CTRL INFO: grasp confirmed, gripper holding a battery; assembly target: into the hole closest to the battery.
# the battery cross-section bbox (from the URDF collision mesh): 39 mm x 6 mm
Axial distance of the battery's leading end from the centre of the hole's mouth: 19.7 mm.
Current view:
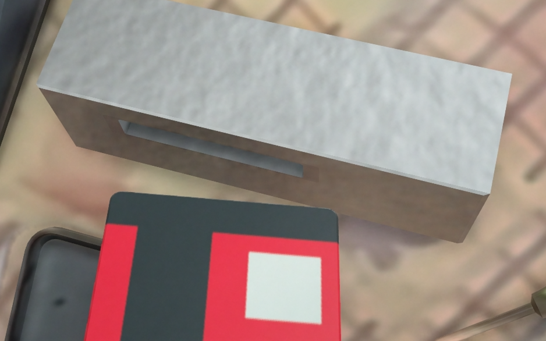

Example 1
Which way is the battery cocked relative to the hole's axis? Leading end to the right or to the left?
Left

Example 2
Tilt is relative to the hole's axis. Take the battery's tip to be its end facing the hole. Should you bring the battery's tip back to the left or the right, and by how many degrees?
The right, 10.5°

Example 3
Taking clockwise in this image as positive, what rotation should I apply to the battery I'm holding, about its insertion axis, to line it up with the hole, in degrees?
-5.5°

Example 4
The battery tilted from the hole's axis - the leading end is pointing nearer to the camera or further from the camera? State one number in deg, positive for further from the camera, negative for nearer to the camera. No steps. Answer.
17.9

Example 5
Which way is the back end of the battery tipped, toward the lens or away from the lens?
Toward the lens

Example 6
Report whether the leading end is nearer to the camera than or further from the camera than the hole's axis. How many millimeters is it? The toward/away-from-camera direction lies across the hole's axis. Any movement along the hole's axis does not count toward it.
Nearer, 27.6 mm

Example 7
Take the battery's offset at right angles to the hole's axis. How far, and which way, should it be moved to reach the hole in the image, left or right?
6.1 mm left

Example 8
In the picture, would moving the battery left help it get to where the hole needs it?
Yes

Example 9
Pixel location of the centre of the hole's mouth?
[210, 148]

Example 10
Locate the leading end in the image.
[224, 208]

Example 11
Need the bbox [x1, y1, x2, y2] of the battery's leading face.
[111, 189, 338, 226]

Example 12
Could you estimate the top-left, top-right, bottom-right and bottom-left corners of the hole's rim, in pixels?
[117, 119], [302, 164], [303, 178], [124, 133]

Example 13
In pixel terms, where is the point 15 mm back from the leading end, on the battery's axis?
[218, 285]

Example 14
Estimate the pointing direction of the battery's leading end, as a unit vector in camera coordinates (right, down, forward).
[0.06, -0.76, 0.65]

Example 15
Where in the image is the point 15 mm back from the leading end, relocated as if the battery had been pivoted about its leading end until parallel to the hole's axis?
[198, 290]

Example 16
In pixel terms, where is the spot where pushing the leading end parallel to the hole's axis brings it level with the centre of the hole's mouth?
[255, 109]

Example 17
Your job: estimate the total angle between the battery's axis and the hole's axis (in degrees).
20.7°
